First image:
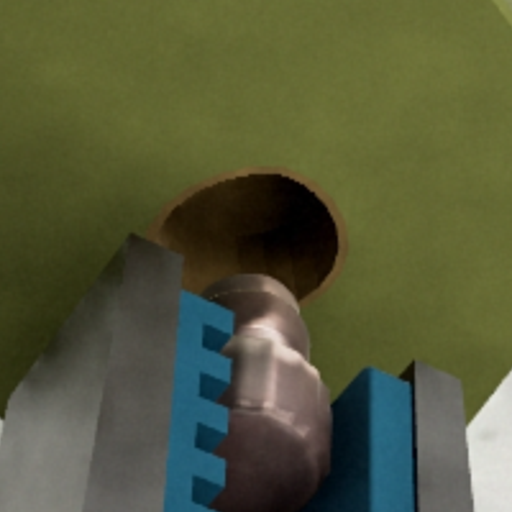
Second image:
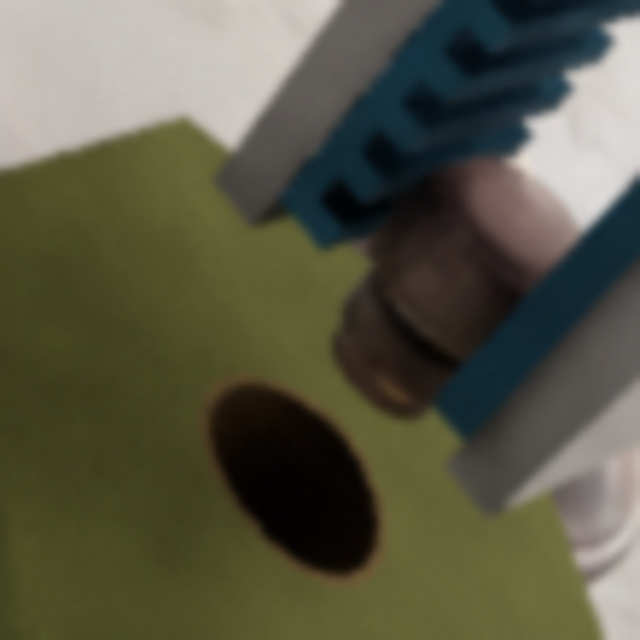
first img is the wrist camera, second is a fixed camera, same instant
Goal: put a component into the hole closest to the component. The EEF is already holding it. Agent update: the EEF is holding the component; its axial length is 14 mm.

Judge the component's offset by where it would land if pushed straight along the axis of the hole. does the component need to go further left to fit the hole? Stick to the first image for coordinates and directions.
no
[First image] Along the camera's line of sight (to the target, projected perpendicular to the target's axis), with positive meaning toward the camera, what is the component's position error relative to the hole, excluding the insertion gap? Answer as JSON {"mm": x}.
{"mm": 1.9}
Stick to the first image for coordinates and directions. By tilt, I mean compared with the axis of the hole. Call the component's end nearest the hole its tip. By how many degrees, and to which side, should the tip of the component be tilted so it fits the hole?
7° to the left
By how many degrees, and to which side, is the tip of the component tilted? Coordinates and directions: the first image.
7° to the right
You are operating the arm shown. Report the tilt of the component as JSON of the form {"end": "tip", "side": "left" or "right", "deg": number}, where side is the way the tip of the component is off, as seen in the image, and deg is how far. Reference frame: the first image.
{"end": "tip", "side": "right", "deg": 7}
